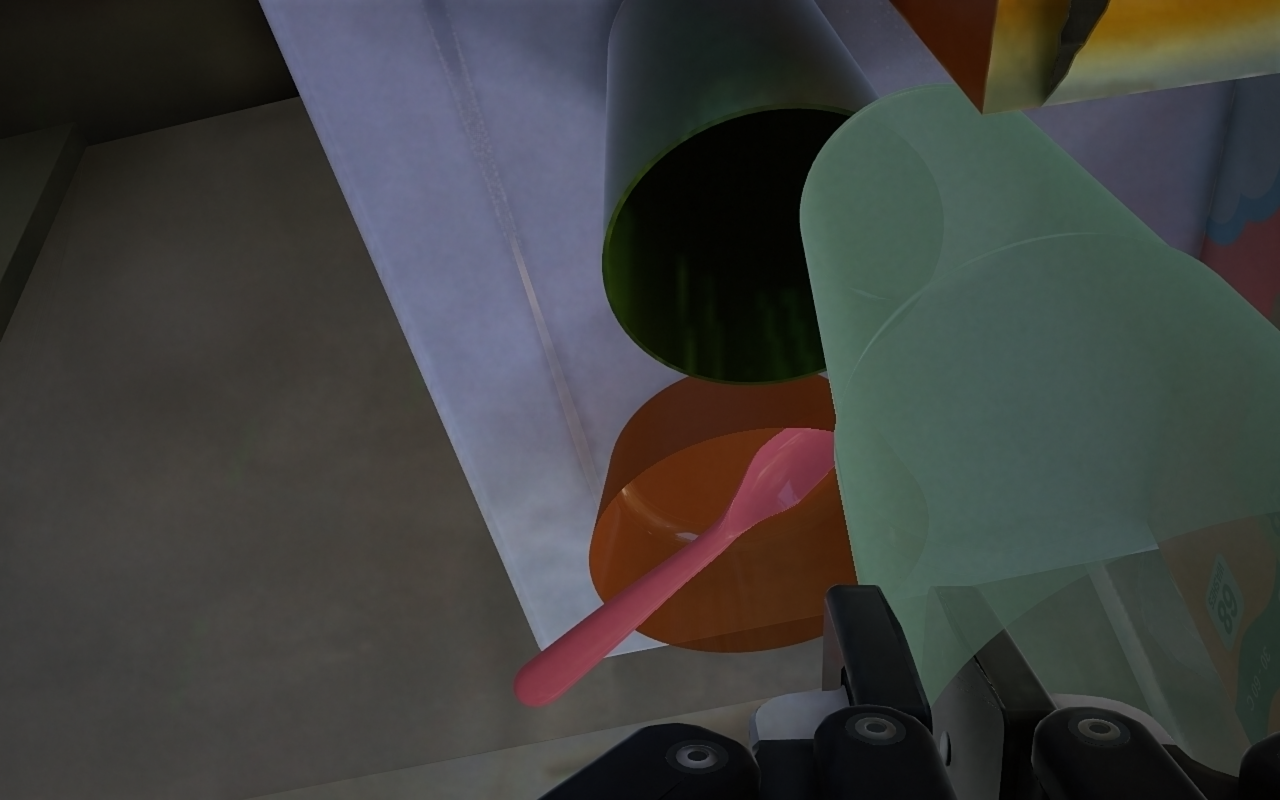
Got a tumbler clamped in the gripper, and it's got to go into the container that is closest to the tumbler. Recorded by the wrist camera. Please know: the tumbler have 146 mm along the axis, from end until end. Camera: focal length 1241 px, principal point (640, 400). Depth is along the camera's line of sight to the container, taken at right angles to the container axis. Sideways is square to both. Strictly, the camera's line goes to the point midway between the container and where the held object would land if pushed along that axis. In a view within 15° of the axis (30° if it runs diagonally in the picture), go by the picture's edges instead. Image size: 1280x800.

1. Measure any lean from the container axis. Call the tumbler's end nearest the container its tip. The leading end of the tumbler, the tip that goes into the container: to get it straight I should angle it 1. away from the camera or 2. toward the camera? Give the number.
2

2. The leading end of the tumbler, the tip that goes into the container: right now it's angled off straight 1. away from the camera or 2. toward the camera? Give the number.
1

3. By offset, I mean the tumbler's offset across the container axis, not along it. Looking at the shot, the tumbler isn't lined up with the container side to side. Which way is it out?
Right

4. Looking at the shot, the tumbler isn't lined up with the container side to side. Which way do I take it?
Left

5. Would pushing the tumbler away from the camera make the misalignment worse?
No

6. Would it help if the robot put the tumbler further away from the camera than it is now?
Yes

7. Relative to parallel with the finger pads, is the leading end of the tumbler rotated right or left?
left

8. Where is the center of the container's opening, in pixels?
(773, 256)

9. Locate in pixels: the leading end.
(920, 197)

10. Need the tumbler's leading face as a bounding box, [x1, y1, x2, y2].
[799, 81, 1042, 301]

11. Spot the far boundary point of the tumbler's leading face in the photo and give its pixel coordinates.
(951, 292)

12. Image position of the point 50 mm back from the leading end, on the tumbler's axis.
(989, 323)

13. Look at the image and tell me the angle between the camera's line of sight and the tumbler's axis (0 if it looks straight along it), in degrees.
31.4°

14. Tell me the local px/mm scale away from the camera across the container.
3.5

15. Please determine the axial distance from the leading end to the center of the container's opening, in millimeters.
4.6 mm

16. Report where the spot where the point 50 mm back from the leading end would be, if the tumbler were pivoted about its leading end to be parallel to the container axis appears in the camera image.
(989, 349)

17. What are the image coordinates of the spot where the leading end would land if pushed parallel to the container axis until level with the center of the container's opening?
(915, 186)
